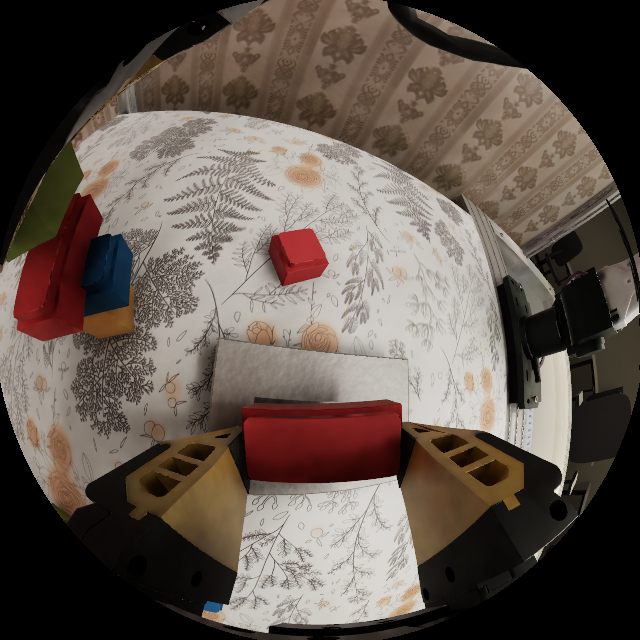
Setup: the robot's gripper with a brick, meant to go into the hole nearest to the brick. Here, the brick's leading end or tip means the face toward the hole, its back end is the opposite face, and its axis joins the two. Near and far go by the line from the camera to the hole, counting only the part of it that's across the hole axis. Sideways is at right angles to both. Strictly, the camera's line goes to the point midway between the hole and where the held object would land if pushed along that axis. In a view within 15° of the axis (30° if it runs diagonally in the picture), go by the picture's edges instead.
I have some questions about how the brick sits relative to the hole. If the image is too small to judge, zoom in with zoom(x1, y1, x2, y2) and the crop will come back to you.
zoom(210, 340, 420, 550)
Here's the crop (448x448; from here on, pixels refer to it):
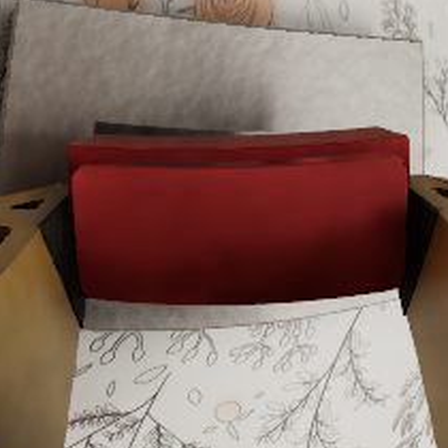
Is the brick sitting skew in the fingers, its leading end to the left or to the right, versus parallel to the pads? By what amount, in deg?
0 degrees
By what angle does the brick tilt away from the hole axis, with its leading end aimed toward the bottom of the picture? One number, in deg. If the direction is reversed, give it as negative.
-13
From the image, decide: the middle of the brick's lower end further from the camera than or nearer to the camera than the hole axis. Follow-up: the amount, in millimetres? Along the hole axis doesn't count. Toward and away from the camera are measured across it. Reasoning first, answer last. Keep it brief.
Leading end at (239, 204), hole at (222, 194)
Gap along the axis ≈ 16.1 mm
Pushed straight in, it lands at (218, 193)
Its miss has a component of 3.3 px nearer to the camera
Scale that way ≈ 3.77 px/mm
Offset = 3.3 / 3.77 = 0.9 mm
=> 0.9 mm nearer
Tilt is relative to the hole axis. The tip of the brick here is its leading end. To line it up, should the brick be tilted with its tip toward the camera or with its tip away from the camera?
Tilt it 14° with its tip toward the camera.
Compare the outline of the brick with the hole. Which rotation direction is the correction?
Clockwise
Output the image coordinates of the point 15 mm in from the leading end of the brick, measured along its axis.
(240, 224)
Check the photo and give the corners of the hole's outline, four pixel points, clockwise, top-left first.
(94, 121), (337, 132), (332, 246), (88, 252)
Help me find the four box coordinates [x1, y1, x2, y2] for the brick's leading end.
[94, 125, 380, 264]
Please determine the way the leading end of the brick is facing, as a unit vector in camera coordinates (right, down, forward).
[0.00, 0.25, 0.97]
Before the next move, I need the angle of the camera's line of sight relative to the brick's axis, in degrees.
15
